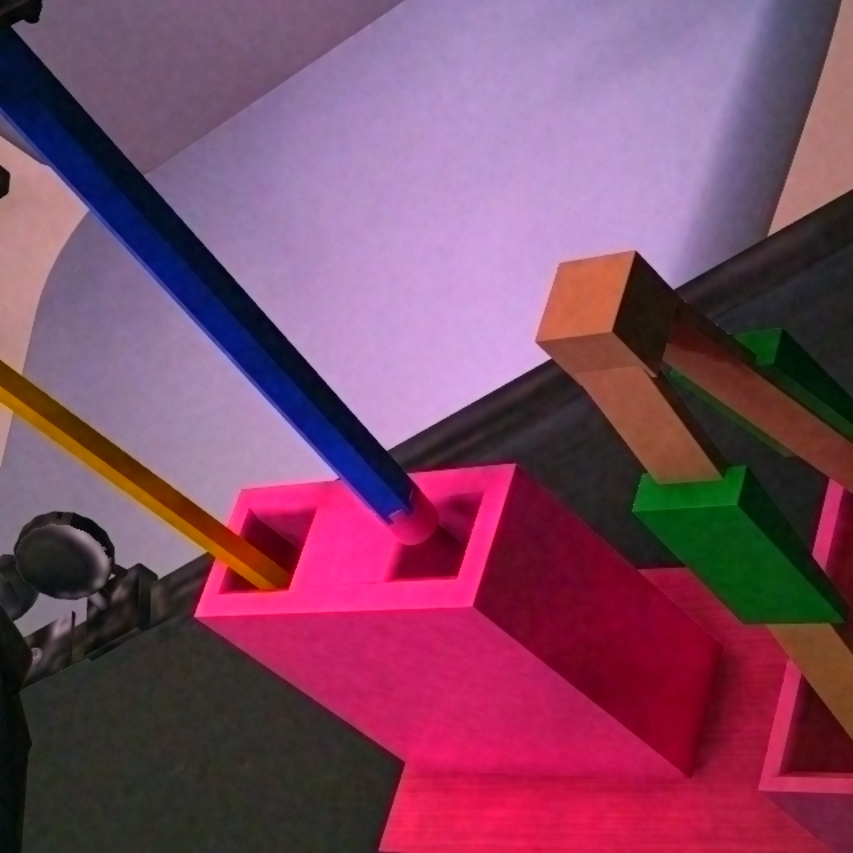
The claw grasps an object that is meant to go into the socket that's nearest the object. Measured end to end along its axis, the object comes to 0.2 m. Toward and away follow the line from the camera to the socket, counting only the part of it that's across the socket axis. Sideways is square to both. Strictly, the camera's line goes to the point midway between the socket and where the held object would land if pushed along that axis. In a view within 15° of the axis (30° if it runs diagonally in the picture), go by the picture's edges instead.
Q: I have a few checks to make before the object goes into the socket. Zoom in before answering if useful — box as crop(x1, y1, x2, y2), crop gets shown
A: crop(250, 420, 500, 670)
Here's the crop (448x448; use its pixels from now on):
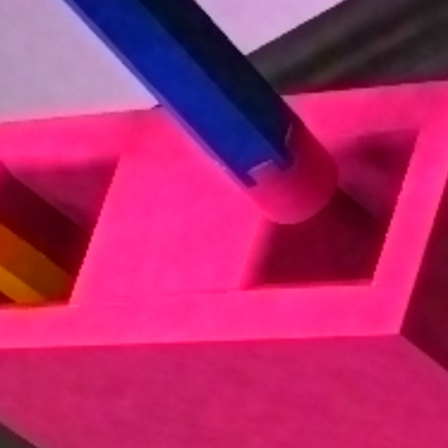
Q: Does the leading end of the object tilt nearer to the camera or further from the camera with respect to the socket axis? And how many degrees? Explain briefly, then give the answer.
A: If it were straight, the object would be seen about 50° from end-on
It's seen about 42° from end-on
Its back end leans 50 - 42 = 8° nearer to the camera, so its leading end points further from the camera
So: 8° further
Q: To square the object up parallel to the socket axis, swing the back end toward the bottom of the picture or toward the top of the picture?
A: down
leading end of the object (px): (302, 189)
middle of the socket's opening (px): (328, 209)
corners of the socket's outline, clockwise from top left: (289, 142), (415, 131), (368, 280), (241, 287)
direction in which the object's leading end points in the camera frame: [0.45, 0.53, 0.72]
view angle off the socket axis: 50°
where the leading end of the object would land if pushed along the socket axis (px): (328, 210)
